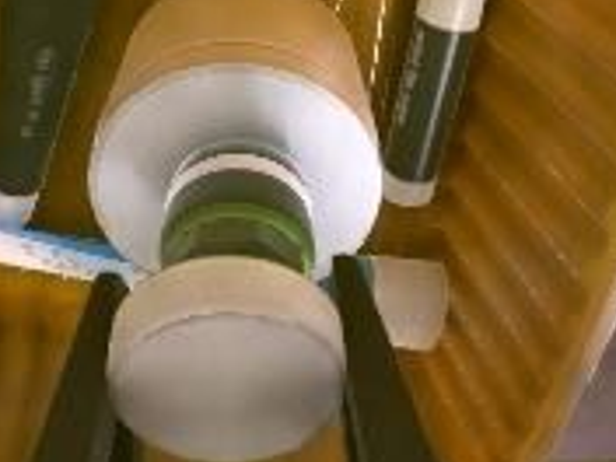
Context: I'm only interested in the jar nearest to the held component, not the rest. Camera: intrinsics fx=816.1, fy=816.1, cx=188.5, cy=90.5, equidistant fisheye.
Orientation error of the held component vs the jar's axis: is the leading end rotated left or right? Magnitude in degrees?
2° left
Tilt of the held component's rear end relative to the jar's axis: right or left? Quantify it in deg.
2° right
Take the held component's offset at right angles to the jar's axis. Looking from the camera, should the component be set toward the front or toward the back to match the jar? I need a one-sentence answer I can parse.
It should be set toward the back.
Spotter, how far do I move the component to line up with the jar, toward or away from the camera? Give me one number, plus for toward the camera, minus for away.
-16.5 mm
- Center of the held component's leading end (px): [227, 344]
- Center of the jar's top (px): [235, 296]
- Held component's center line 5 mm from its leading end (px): [227, 369]
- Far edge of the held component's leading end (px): [222, 420]
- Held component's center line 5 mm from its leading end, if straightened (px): [225, 370]
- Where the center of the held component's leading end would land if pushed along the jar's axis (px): [235, 222]
